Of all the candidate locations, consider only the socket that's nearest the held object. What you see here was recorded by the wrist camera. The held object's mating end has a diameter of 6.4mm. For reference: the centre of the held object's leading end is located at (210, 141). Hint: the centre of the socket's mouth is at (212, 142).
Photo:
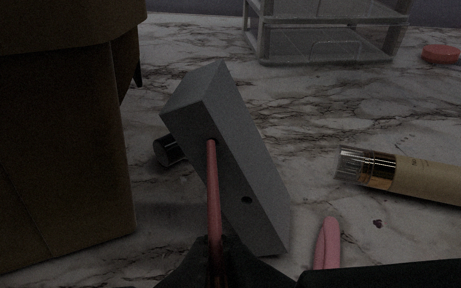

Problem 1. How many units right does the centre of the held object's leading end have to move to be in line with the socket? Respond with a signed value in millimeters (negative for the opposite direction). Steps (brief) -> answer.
Leading end at (210, 141), socket at (212, 142)
Gap along the axis ≈ 3.0 mm
Pushed straight in, it lands at (211, 137)
Its miss has a component of 2.4 px left
Scale that way ≈ 1.82 px/mm
Offset = 2.4 / 1.82 = 1.3 mm
Final answer: 1.3
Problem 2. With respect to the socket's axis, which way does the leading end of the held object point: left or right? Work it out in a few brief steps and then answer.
Leading end at (210, 141)
50 mm back along its center line: (214, 233)
If it were straight, that would be at (183, 211)
The difference has a component of 38.3 px right
At about 2.3 px/mm, that's 38.3 / 2.3 = 16.7 mm
Its tail end leans asin(16.7 / 50) = 20° that way, so its leading end points left
Final answer: Left
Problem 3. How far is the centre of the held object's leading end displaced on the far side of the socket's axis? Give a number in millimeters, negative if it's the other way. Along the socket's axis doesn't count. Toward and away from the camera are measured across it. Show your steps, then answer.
Leading end at (210, 141), socket at (212, 142)
Gap along the axis ≈ 3.0 mm
Pushed straight in, it lands at (211, 137)
Its miss has a component of 4.5 px towards the camera
Scale that way ≈ 1.42 px/mm
Offset = 4.5 / 1.42 = 3.2 mm
Final answer: -3.2
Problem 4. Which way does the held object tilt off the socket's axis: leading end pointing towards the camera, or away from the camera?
Towards
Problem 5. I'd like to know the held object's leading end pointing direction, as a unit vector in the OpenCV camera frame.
[-0.07, -0.85, 0.53]
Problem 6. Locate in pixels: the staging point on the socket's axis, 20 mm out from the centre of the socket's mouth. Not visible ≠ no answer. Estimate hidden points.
(203, 166)
